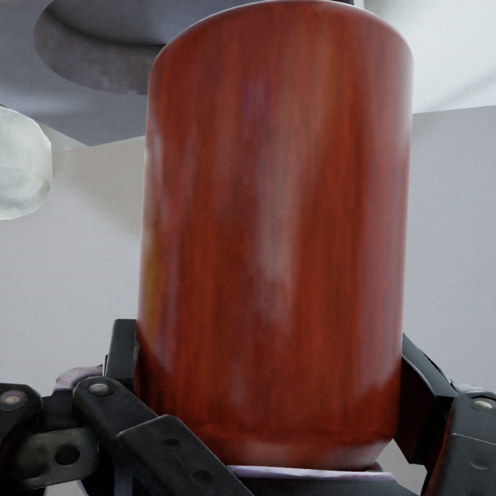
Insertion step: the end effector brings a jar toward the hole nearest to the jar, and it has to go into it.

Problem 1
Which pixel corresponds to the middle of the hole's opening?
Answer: (161,44)
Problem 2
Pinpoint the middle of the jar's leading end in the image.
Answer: (274,73)
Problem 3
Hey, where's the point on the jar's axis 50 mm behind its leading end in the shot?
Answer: (266,248)
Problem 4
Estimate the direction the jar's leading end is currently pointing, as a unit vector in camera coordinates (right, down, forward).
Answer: [0.05, -1.00, 0.01]
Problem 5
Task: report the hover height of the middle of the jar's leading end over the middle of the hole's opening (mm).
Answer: 11.3 mm
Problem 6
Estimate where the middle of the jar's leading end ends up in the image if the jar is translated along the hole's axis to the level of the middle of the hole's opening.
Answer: (273,32)
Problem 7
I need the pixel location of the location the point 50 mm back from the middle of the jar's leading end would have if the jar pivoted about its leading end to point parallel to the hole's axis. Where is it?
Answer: (281,250)
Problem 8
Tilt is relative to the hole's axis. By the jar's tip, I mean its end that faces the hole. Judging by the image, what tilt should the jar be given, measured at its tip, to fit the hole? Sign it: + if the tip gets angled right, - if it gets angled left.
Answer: -5°
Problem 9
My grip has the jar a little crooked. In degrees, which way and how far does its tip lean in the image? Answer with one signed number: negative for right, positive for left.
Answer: -5°
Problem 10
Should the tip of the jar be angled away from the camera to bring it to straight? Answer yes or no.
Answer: no
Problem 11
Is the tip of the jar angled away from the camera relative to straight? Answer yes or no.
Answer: yes
